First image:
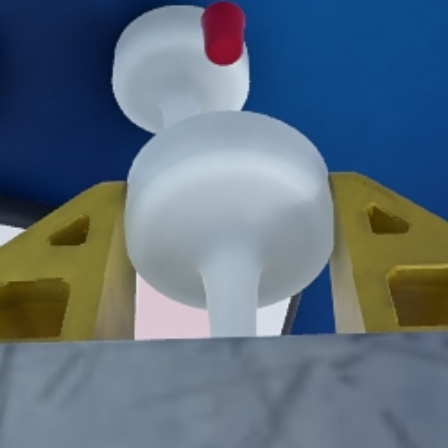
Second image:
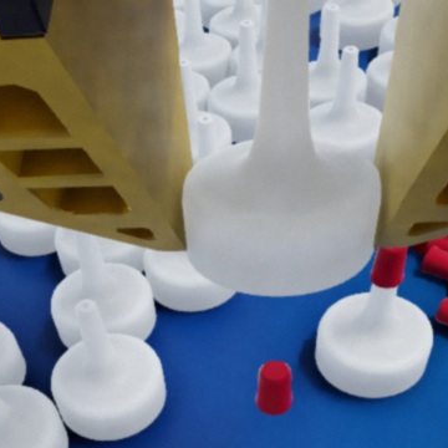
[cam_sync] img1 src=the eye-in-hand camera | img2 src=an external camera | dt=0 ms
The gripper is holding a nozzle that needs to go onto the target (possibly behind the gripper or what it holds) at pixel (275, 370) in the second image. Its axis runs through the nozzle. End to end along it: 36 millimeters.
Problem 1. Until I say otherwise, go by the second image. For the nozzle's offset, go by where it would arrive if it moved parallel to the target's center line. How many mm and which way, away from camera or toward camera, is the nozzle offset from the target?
1.5 mm toward the camera.
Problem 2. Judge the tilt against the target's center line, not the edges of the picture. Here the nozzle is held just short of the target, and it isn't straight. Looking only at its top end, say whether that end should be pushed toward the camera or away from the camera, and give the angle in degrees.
Toward the camera, 7.7°
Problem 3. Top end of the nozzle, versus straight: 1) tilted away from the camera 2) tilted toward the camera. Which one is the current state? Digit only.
1
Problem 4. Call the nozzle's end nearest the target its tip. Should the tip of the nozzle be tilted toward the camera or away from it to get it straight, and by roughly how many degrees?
Away from the camera, 7.7°
